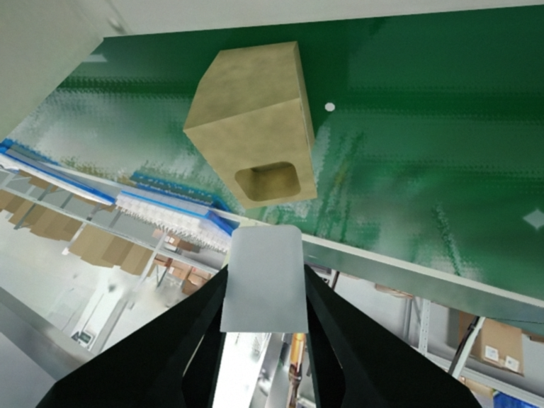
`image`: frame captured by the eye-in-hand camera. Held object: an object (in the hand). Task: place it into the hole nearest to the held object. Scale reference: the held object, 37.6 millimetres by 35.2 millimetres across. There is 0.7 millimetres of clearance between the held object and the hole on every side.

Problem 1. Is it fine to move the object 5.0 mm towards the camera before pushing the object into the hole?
Not yet. Roll the object 9° counterclockwise, as seen from its back end. Then make that move, and guide it straight in.
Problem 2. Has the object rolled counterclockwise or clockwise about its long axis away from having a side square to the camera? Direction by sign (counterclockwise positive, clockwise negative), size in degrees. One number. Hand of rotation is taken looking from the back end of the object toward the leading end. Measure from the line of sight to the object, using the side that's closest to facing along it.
8
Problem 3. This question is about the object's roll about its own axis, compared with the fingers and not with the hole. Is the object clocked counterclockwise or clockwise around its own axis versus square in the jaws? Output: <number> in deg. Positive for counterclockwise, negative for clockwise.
8
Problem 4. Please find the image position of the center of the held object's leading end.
(268, 236)
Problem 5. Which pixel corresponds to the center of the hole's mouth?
(269, 184)
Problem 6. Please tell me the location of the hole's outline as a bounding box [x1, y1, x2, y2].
[235, 161, 301, 201]
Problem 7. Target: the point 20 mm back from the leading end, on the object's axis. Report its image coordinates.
(268, 271)
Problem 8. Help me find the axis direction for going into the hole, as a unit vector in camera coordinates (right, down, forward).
[-0.01, -0.85, 0.53]
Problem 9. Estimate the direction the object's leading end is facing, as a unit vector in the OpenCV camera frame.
[0.01, -0.85, 0.52]
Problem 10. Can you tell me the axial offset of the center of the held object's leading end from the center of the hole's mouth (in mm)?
35.4
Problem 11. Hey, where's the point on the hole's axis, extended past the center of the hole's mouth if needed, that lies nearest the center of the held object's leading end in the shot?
(269, 233)
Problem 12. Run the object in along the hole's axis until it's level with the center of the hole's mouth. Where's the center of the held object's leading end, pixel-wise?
(268, 188)
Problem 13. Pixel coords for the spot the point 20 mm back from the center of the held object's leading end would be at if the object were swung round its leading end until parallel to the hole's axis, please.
(268, 271)
